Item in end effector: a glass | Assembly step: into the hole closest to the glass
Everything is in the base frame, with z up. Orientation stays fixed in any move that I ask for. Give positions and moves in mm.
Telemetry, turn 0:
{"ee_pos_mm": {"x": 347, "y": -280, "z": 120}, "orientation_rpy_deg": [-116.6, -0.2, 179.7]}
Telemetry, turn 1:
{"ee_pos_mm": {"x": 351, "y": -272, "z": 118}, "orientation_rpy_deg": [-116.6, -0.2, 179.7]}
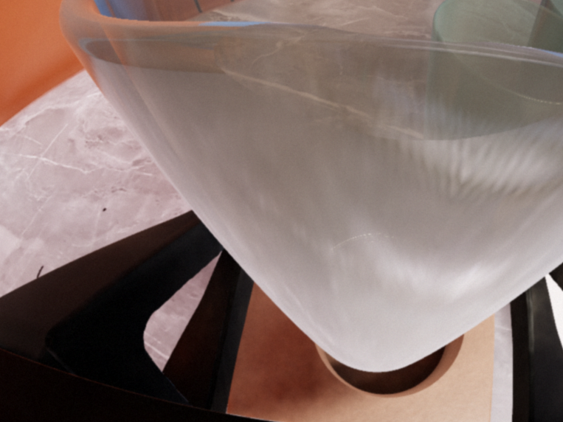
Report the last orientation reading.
[-116.6, -0.2, 179.7]
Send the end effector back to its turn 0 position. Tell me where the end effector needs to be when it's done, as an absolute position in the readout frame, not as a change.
{"x": 347, "y": -280, "z": 120}
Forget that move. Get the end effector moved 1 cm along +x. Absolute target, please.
{"x": 361, "y": -272, "z": 118}
